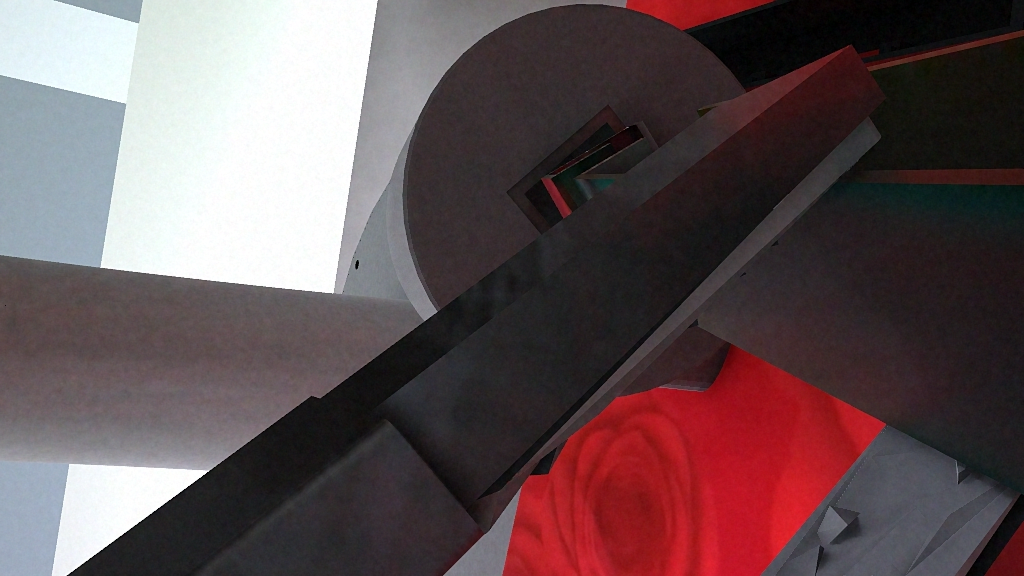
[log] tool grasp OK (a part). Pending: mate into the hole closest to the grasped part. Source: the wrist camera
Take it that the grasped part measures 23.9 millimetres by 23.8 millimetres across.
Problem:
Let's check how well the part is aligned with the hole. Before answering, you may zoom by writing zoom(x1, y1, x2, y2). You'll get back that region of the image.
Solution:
zoom(490, 10, 780, 300)
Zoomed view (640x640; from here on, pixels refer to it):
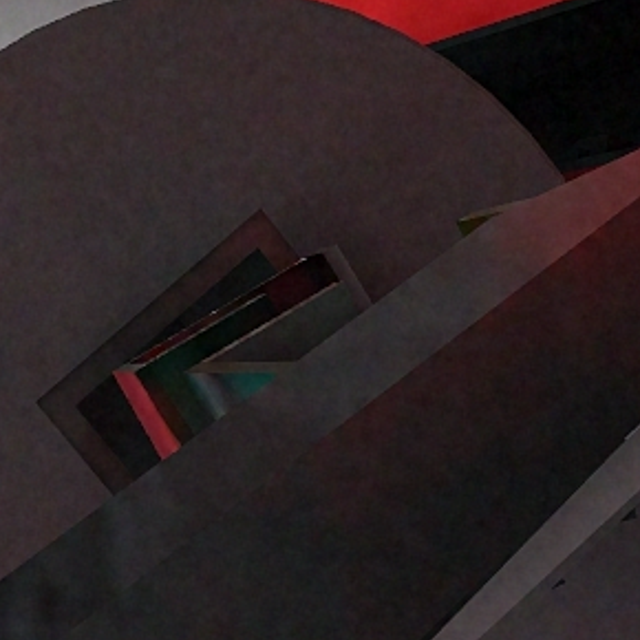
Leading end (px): (275, 415)
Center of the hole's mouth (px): (245, 422)
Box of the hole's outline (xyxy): [74, 247, 409, 597]
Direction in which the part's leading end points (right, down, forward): [-0.12, -0.13, 0.98]
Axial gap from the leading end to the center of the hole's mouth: 4.4 mm
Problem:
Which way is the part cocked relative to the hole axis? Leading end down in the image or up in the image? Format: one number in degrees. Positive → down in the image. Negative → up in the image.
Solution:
-5
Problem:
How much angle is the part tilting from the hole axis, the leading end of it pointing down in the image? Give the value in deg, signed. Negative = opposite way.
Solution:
-5
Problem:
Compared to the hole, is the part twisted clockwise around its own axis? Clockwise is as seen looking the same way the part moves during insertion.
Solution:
Yes
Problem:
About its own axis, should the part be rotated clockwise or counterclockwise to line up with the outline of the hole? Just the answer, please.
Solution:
Counterclockwise
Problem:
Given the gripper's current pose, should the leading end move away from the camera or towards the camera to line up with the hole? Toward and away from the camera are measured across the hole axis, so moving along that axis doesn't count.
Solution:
Towards
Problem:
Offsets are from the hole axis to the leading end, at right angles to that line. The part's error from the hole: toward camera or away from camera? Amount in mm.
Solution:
Away from camera, 1.6 mm.
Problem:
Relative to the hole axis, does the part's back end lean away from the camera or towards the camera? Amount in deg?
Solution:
Towards, 7°
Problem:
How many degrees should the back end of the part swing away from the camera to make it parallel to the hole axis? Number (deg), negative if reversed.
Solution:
7
